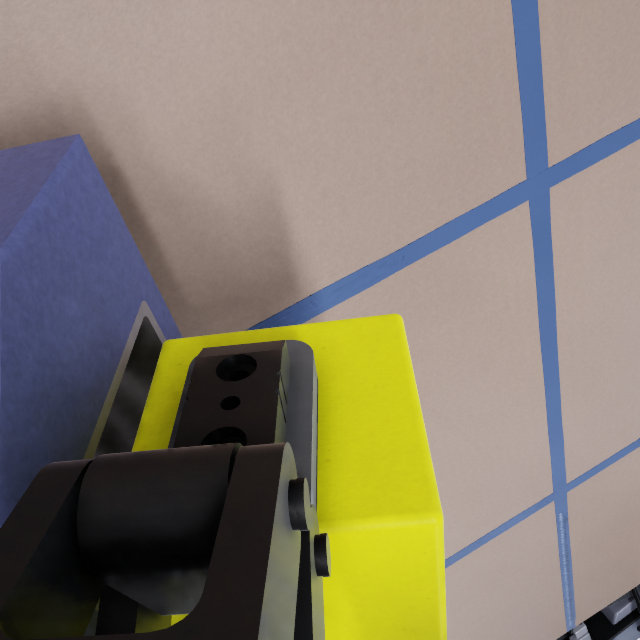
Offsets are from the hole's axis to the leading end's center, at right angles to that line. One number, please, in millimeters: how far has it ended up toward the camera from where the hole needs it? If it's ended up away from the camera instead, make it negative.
+10.0 mm
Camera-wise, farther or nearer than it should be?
Nearer
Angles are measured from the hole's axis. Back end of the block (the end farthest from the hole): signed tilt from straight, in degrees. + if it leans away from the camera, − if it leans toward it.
7°
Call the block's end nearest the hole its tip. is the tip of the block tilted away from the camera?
no
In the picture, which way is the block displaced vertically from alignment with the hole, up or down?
Down
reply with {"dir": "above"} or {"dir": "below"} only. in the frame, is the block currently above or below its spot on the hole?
{"dir": "below"}
